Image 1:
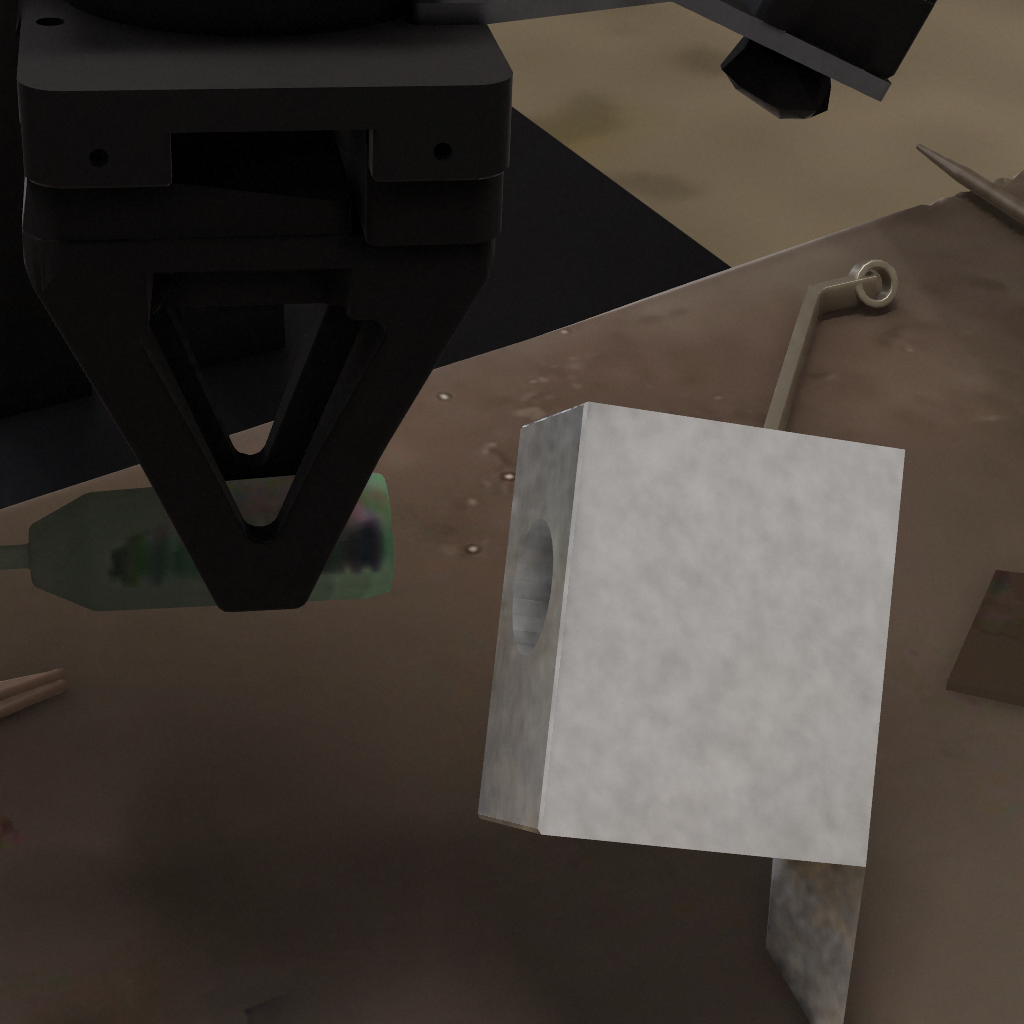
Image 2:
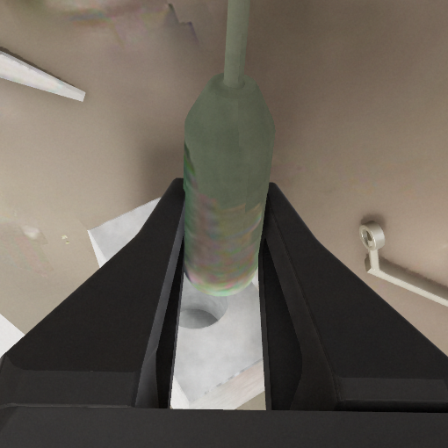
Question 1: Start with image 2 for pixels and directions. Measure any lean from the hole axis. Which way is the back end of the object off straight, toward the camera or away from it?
Away from the camera, by 13°.
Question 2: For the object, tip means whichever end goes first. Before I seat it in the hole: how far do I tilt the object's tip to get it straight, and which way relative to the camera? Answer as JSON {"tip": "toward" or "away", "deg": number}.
{"tip": "away", "deg": 13}
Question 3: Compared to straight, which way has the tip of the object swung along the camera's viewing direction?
Toward the camera
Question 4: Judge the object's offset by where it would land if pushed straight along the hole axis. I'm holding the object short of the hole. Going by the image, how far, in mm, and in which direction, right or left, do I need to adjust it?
7.2 mm, left
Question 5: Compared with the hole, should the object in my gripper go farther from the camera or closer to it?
It should go farther from the camera.
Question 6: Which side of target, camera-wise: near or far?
Near.
